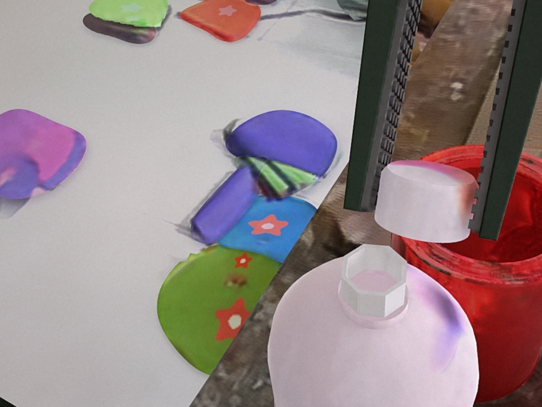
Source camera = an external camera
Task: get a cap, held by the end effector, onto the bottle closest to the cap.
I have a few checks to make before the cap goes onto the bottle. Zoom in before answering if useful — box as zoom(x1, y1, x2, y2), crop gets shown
zoom(272, 110, 542, 380)
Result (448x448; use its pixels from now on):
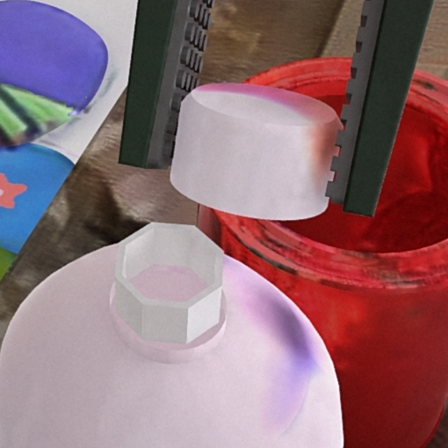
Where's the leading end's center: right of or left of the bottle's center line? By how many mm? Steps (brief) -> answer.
Leading end at (247, 188), bottle at (169, 263)
Gap along the axis ≈ 26.7 mm
Pushed straight on, it lands at (237, 281)
Its miss has a component of 69.2 px right
Scale that way ≈ 5.17 px/mm
Offset = 69.2 / 5.17 = 13.4 mm
Final answer: 13.4 mm right
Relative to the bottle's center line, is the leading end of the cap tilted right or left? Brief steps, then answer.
Leading end at (247, 188)
10 mm back along its center line: (256, 135)
If it were straight, that would be at (251, 149)
The difference has a component of 4.6 px right
At about 6.0 px/mm, that's 4.6 / 6.0 = 0.8 mm
Its tail end leans asin(0.8 / 10) = 5° that way, so its leading end points left
Final answer: left
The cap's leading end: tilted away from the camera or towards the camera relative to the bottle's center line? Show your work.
If it were straight, the cap would be seen about 43° from end-on
It's seen about 70° from end-on
Its tail end leans 70 - 43 = 27° away from the camera, so its leading end points towards the camera
Final answer: towards
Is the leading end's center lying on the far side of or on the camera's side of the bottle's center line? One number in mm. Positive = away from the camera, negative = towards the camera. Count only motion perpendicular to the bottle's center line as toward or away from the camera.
-2.8
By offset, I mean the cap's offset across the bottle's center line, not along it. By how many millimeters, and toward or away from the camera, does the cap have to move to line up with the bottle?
2.8 mm away from the camera.
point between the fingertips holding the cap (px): (250, 169)
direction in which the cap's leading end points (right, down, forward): [-0.07, 0.94, 0.34]
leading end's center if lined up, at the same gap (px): (172, 171)
